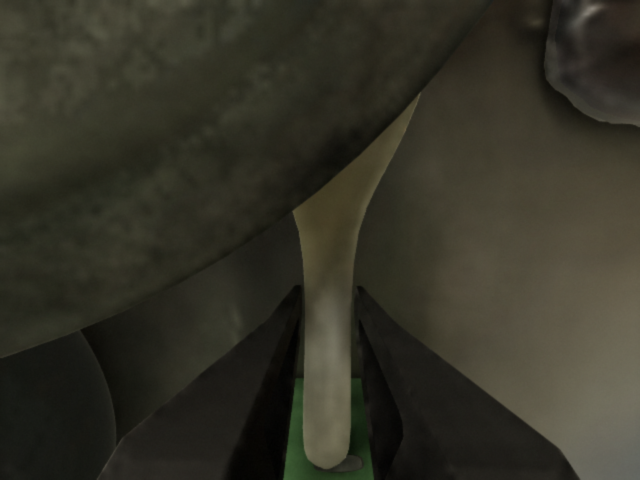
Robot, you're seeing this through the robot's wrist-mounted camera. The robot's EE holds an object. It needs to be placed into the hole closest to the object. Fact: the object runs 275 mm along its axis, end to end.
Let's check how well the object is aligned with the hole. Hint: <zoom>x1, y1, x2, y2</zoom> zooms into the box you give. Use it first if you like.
<zoom>260, 290, 450, 480</zoom>
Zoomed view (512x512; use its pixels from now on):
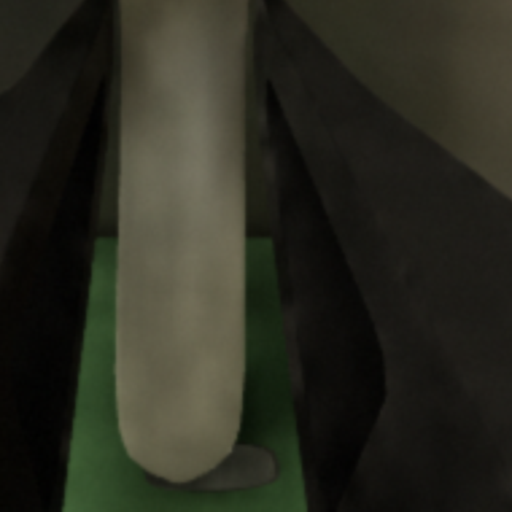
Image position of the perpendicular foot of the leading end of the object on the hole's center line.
x=211, y=461
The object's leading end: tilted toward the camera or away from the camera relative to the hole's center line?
Away
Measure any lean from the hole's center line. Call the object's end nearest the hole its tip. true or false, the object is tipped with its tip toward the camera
false
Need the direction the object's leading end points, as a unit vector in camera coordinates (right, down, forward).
[0.00, 0.97, 0.24]
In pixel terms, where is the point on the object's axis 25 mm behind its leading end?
x=180, y=369
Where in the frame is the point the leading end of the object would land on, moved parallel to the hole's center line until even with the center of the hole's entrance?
x=178, y=464
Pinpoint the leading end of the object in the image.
x=179, y=460
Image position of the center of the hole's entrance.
x=211, y=465
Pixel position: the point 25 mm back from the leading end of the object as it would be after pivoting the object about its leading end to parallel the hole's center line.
x=180, y=357
